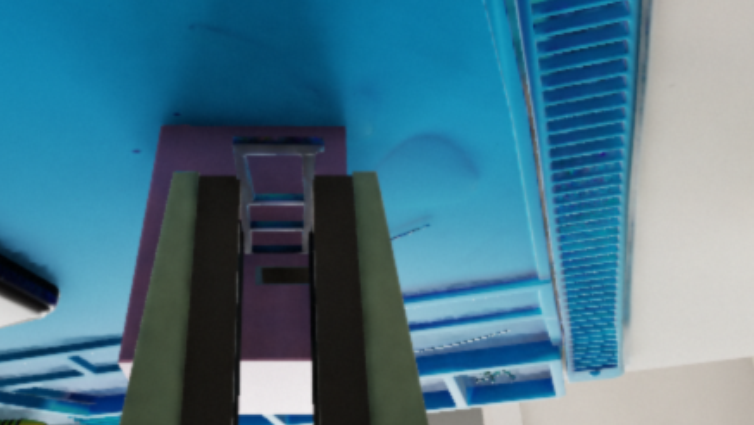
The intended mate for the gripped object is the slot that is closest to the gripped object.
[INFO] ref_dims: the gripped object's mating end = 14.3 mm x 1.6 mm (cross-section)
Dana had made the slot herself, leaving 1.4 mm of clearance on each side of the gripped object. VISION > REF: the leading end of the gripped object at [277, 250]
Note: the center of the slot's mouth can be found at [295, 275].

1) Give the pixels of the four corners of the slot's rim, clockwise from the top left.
[260, 267], [330, 266], [331, 283], [259, 283]

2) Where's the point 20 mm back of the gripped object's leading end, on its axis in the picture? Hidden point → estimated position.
[274, 198]

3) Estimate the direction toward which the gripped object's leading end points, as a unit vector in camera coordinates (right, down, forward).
[-0.05, 0.62, 0.78]

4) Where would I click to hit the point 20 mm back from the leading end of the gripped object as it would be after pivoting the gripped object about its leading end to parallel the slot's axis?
[273, 199]

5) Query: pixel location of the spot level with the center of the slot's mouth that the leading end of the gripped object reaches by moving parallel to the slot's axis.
[281, 295]

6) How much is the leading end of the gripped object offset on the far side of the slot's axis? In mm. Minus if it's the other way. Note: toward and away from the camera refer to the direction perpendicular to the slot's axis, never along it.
-5.0

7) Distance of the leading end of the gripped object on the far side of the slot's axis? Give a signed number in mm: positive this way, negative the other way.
-5.0

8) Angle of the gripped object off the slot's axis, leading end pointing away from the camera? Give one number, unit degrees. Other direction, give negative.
-1

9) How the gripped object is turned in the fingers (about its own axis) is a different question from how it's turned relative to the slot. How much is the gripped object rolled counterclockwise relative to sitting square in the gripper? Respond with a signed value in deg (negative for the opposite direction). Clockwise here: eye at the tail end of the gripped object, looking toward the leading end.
-1
